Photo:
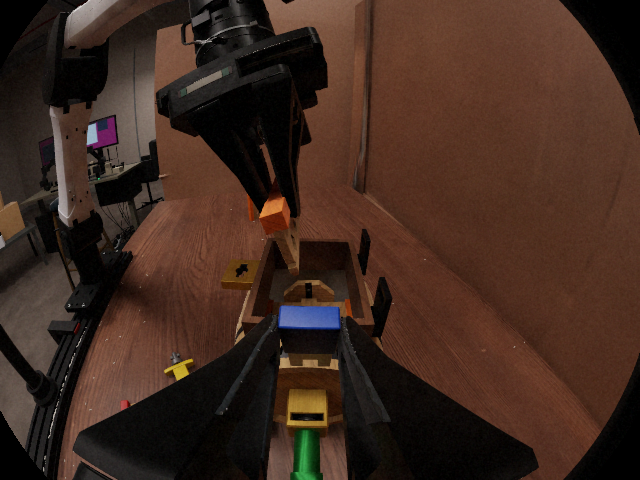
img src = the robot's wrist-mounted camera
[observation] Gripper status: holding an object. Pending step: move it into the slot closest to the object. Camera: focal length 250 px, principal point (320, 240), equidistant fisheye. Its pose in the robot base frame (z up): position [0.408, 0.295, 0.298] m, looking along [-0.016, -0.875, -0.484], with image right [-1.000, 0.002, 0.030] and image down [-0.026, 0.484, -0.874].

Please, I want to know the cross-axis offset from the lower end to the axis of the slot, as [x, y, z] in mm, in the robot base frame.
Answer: [1.8, 9.7, 0.0]
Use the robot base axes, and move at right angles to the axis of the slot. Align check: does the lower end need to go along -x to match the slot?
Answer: No
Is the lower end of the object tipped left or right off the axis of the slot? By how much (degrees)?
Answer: Right, 1°
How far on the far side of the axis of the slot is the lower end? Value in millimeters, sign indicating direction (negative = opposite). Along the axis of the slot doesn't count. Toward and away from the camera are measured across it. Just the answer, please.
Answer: 9.7
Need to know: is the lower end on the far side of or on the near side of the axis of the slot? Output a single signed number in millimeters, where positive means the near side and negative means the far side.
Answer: -9.7
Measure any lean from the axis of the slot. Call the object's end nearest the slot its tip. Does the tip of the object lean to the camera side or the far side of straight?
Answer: It leans to the far side, by 13°.
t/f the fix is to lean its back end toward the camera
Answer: false
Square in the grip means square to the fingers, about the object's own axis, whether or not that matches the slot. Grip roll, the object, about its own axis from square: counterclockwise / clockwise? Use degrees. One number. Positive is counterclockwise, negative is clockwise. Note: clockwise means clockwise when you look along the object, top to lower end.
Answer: 1
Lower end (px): (310, 364)
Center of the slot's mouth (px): (307, 416)
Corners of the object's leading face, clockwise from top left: (292, 361), (328, 362), (328, 367), (291, 366)
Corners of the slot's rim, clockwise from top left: (291, 412), (323, 413), (323, 420), (290, 419)
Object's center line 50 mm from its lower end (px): (309, 317)
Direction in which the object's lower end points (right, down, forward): [-0.03, 0.74, 0.67]
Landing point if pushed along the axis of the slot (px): (310, 404)
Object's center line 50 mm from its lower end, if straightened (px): (310, 294)
